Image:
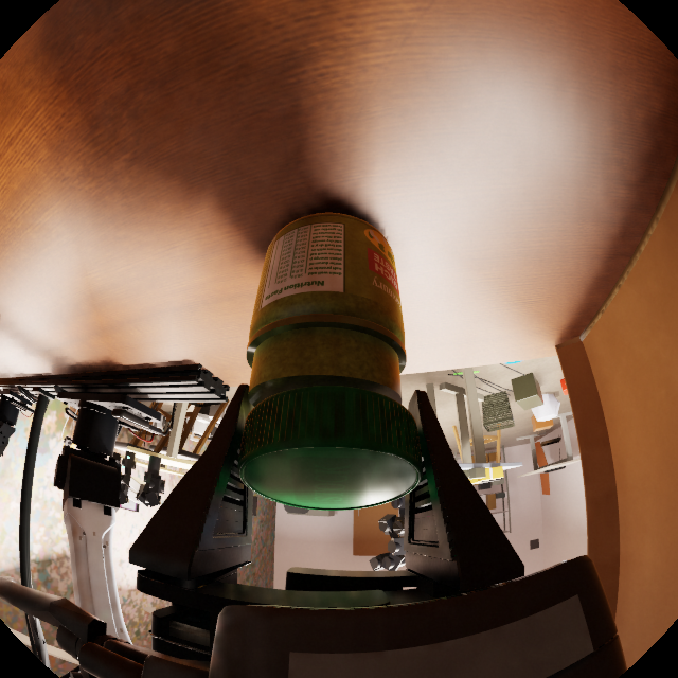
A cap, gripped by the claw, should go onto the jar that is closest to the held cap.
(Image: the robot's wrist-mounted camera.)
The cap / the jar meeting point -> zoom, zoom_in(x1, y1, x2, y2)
zoom_in(150, 210, 480, 540)
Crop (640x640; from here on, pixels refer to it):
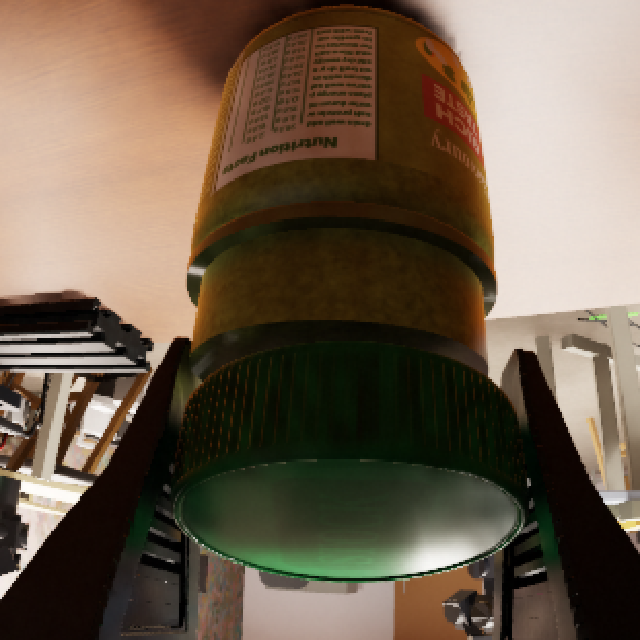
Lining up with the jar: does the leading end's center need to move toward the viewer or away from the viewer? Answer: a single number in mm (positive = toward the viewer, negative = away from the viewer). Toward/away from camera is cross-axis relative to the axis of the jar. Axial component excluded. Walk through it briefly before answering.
Leading end at (350, 444), jar at (339, 380)
Gap along the axis ≈ 12.0 mm
Pushed straight on, it lands at (351, 388)
Its miss has a component of 6.8 px away from the viewer
Scale that way ≈ 1.45 px/mm
Offset = 6.8 / 1.45 = 4.7 mm
=> 4.7
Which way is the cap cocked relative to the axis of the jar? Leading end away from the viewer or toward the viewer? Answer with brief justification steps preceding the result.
If it were straight, the cap would be seen about 78° from end-on
It's seen about 61° from end-on
Its rear end leans 78 - 61 = 17° toward the viewer, so its leading end points away from the viewer
=> away
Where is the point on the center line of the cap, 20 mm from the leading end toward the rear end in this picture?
(348, 536)
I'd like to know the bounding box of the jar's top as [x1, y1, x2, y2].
[188, 321, 490, 417]
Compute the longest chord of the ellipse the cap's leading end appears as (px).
333 px
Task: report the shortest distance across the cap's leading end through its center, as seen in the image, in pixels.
169 px
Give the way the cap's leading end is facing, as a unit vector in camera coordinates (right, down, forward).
[0.00, -0.67, 0.75]
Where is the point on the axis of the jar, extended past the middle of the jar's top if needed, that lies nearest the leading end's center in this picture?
(337, 439)
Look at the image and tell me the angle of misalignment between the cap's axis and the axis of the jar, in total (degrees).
18°
